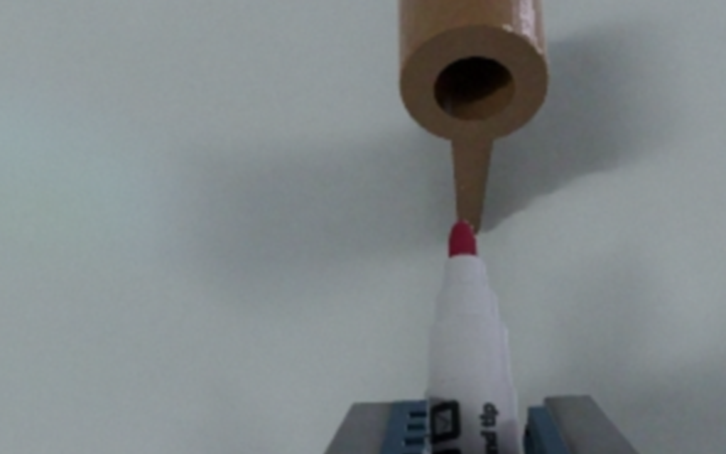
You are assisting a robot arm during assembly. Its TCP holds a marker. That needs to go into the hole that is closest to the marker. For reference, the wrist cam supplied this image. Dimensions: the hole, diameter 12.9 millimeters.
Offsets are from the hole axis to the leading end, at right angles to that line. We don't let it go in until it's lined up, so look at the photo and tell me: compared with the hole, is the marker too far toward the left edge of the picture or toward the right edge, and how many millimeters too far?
Toward the left edge, 2.9 mm
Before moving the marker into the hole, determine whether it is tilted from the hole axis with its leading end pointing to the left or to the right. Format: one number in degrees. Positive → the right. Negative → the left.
-0.3
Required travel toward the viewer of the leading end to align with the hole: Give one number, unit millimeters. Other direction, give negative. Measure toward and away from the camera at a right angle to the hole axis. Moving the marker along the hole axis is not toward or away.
-1.5
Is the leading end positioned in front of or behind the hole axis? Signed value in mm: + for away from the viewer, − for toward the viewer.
-1.5
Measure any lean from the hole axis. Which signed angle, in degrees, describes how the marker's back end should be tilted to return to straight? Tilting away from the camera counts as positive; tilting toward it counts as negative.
+2.7°
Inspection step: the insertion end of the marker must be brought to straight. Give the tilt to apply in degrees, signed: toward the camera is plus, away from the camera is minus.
2.7°
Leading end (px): (461, 221)
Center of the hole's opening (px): (474, 90)
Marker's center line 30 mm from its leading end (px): (470, 416)
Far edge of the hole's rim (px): (475, 120)
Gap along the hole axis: 24.4 mm
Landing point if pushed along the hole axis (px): (455, 84)
